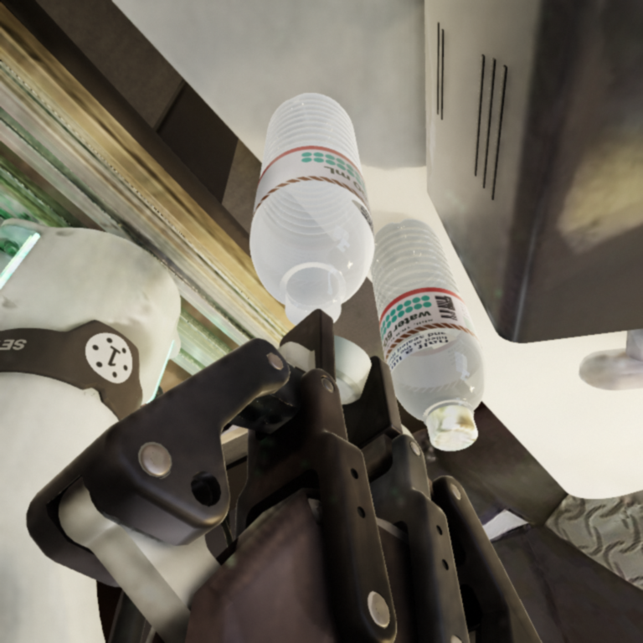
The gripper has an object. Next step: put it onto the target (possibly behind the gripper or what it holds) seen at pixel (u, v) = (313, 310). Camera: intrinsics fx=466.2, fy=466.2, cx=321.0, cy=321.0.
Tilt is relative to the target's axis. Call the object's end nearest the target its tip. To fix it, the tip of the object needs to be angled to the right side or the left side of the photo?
It needs to be angled to the left side.
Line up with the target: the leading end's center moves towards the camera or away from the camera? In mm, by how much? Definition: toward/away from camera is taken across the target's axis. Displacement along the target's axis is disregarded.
Away, 3 mm
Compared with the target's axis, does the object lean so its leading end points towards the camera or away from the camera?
Towards
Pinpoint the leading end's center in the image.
(336, 355)
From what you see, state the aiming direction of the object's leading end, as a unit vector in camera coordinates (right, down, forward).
[0.35, -0.77, 0.53]
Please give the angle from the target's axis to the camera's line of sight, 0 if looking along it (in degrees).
41.8°
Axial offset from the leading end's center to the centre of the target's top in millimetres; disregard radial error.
29 mm
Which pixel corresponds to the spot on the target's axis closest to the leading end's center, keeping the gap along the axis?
(313, 361)
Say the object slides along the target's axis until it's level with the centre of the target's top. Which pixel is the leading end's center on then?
(333, 304)
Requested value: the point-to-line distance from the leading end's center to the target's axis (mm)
9 mm
